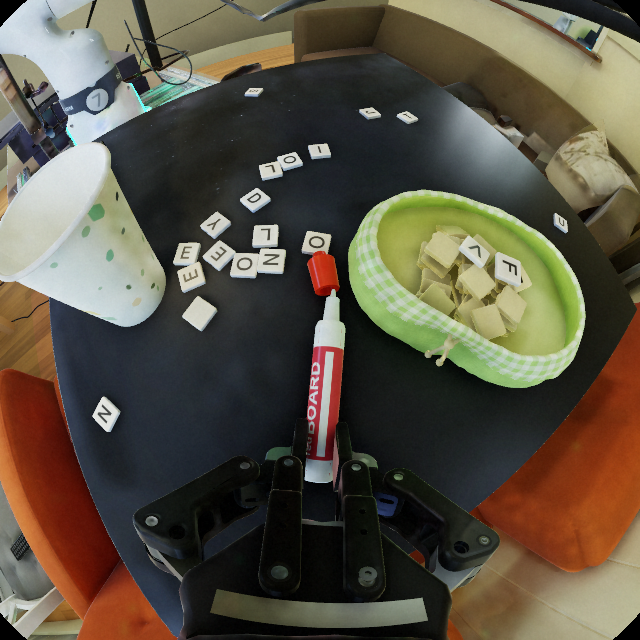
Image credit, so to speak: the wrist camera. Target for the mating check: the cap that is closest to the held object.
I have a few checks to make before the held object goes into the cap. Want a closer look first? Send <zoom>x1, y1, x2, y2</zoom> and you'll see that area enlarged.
<zoom>300, 240, 400, 340</zoom>
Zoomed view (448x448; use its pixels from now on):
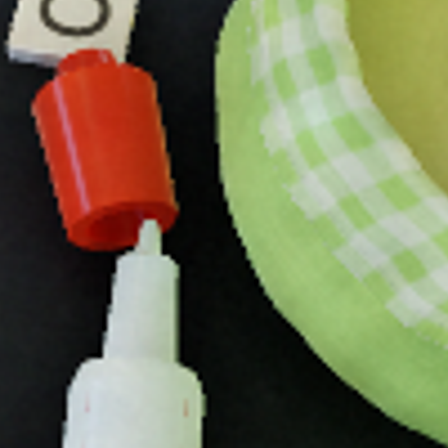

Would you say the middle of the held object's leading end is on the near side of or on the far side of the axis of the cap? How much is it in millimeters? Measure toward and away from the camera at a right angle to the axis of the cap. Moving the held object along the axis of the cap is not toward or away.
5.9 mm to the near side

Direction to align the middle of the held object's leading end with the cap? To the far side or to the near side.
Far side

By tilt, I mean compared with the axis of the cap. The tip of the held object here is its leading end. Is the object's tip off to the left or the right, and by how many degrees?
The right, 16.4°

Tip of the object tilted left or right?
Right
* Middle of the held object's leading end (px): (150, 221)
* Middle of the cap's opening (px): (122, 225)
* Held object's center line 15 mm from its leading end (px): (142, 323)
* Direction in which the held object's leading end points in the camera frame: [0.09, -0.95, 0.29]
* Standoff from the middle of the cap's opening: 3.0 mm
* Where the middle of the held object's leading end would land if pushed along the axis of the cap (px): (146, 202)
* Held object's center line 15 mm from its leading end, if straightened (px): (173, 320)
